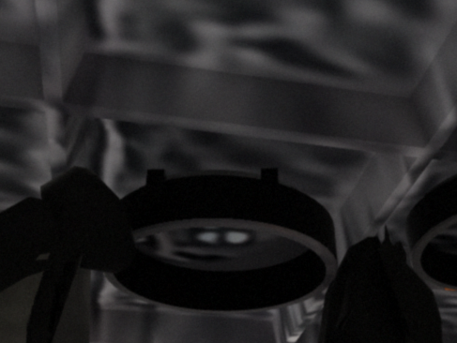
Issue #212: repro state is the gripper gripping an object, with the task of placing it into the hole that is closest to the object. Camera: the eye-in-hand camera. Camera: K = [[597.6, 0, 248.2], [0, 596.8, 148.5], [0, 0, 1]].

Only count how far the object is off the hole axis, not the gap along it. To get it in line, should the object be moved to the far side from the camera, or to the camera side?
To the far side from the camera, 2.7 mm.
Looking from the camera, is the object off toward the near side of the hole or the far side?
Near side
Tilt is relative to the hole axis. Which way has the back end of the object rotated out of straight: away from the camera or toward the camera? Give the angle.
Away from the camera, 3.4°
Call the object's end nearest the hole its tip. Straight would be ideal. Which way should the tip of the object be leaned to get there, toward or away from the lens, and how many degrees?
Away from the lens, 3.4°
